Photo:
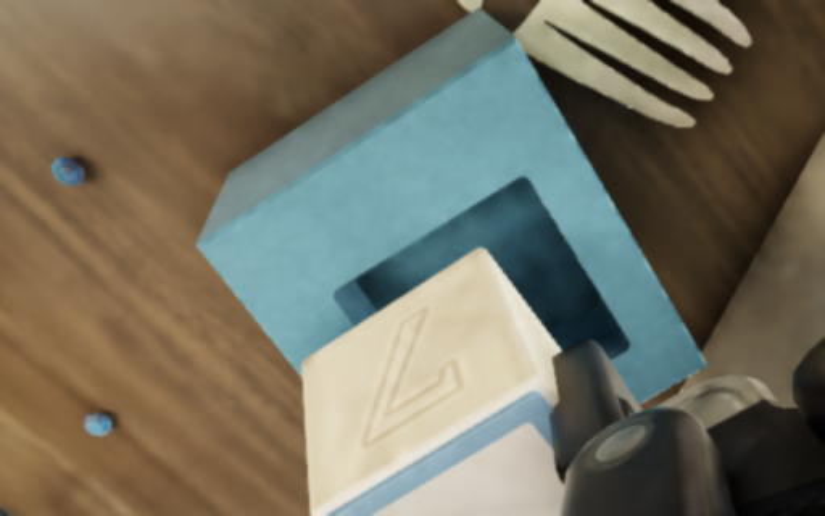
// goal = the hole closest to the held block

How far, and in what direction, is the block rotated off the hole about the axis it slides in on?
2 degrees counterclockwise
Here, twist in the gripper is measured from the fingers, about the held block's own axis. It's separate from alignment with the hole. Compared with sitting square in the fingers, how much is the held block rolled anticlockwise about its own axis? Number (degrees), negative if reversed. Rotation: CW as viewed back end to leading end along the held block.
0
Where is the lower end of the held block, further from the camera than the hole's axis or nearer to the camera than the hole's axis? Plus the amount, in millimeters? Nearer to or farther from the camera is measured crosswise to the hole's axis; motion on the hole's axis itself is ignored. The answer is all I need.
further, 1.5 mm
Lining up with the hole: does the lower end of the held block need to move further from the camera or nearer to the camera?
nearer
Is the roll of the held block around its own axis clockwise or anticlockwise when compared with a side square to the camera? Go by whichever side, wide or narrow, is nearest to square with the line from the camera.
anticlockwise
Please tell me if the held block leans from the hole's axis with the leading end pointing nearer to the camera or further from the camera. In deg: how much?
nearer, 9°
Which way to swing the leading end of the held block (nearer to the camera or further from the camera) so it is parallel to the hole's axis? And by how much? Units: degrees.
further, 9°
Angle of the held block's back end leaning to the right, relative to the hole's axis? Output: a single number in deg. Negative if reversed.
3
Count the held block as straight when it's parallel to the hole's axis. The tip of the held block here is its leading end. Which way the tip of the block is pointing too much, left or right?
It points too much to the left.
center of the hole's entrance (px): [485, 321]
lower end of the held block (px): [447, 371]
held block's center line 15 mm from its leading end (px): [468, 441]
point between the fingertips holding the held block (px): [495, 469]
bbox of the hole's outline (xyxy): [329, 171, 632, 453]
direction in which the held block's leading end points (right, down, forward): [-0.14, -0.49, 0.86]
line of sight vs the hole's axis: 27°
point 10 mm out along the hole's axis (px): [494, 351]
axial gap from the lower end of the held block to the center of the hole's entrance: 9.5 mm
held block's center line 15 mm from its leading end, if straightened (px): [459, 428]
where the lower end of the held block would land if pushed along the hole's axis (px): [441, 341]
